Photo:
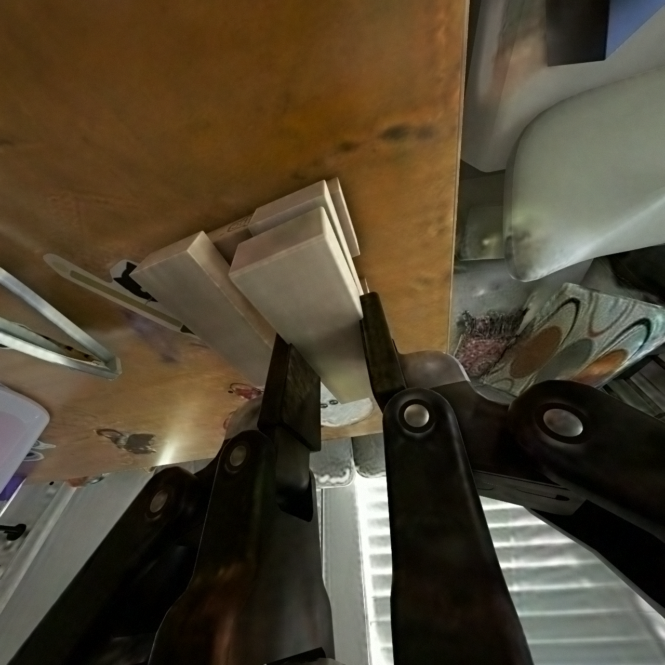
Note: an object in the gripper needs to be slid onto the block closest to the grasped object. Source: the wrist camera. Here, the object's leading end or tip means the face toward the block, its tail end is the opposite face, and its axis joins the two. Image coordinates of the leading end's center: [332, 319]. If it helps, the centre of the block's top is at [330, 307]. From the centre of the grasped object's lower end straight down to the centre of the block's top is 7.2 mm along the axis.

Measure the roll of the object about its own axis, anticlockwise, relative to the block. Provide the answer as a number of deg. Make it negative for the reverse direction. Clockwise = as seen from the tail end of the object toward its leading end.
2
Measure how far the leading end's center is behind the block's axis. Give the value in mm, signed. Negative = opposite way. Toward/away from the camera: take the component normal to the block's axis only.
-0.6
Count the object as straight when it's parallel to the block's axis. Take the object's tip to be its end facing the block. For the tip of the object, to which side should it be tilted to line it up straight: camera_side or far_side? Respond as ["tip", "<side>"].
["tip", "far_side"]
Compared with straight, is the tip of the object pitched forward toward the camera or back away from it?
The tip is pitched forward toward the camera.
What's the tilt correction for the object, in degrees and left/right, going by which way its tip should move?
3° right
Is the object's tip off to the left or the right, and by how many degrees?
The left, 3°
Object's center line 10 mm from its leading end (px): [335, 340]
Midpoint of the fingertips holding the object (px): [335, 327]
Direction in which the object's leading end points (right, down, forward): [-0.08, -0.75, 0.66]
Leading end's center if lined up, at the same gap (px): [331, 320]
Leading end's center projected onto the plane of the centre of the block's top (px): [332, 306]
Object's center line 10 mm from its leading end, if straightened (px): [333, 339]
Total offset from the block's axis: 0.8 mm
